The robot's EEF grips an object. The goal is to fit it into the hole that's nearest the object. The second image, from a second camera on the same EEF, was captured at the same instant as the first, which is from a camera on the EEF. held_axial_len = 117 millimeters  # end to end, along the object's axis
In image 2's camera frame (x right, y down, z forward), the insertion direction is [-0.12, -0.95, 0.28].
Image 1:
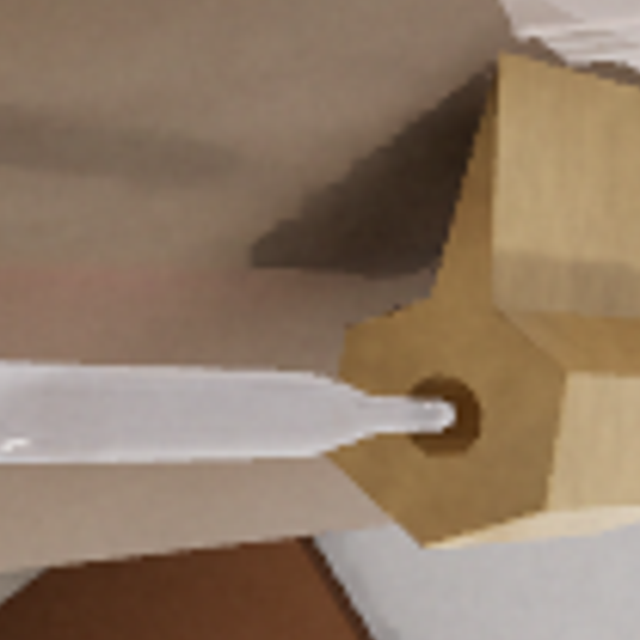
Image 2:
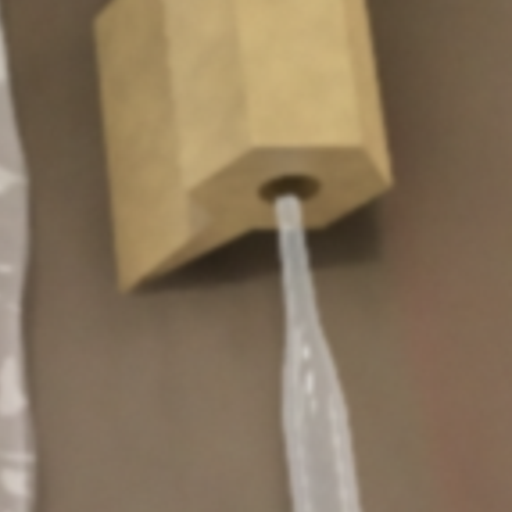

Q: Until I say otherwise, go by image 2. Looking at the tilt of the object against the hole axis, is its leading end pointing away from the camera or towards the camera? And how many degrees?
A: 0.1° towards

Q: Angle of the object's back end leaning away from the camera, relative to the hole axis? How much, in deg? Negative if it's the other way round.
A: 0.1

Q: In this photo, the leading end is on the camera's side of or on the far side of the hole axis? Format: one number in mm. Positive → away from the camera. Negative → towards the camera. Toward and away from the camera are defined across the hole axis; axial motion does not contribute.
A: -0.1

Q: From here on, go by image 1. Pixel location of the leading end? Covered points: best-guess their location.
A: (440, 414)

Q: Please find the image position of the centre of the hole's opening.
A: (442, 416)

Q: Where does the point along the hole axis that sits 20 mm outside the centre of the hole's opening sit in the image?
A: (341, 416)

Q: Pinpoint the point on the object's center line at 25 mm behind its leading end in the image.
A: (310, 414)

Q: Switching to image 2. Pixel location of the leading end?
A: (287, 201)

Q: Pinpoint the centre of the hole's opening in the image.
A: (289, 189)

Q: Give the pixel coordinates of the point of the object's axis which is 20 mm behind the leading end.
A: (307, 361)

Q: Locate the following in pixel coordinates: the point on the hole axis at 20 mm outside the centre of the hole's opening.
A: (310, 349)

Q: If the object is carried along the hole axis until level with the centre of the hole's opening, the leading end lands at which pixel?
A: (285, 189)

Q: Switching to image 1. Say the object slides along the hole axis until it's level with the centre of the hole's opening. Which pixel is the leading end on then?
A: (446, 414)
